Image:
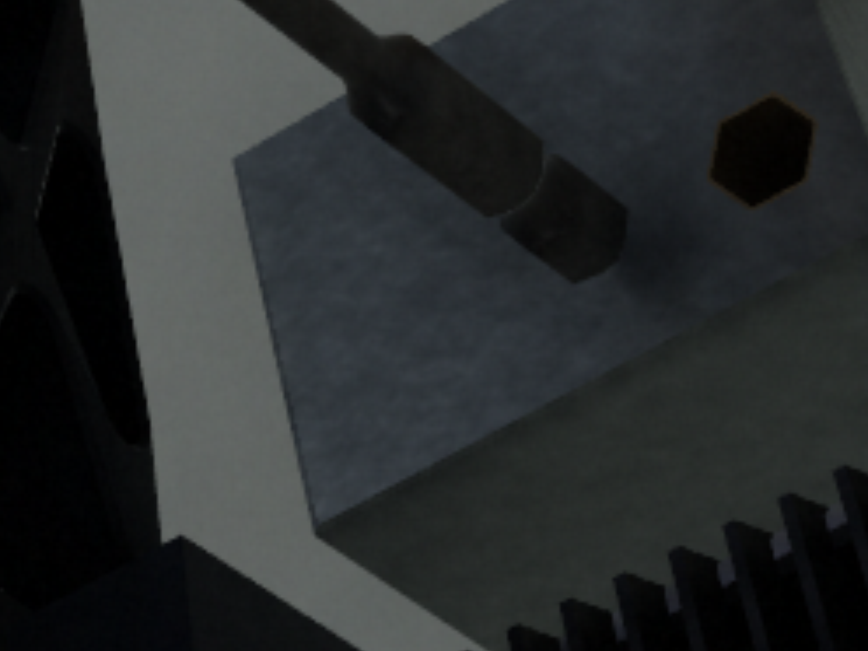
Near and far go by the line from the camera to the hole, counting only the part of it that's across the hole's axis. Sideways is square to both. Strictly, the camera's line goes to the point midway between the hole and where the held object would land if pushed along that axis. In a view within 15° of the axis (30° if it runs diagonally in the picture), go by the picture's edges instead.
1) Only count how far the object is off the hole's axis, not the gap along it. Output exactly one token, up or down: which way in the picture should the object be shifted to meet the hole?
up

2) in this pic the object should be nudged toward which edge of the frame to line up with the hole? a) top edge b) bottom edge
a

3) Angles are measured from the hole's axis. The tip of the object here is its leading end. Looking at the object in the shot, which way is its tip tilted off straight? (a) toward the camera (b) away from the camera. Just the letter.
b

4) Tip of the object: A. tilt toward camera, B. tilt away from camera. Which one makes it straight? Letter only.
A

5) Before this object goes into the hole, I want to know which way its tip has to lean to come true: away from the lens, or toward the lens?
Toward the lens

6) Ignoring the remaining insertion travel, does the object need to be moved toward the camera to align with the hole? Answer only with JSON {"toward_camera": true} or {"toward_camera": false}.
{"toward_camera": true}

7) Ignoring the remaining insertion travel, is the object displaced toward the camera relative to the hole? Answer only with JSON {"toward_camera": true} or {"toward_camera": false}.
{"toward_camera": false}

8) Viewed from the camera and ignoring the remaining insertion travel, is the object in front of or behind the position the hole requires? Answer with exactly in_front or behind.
behind
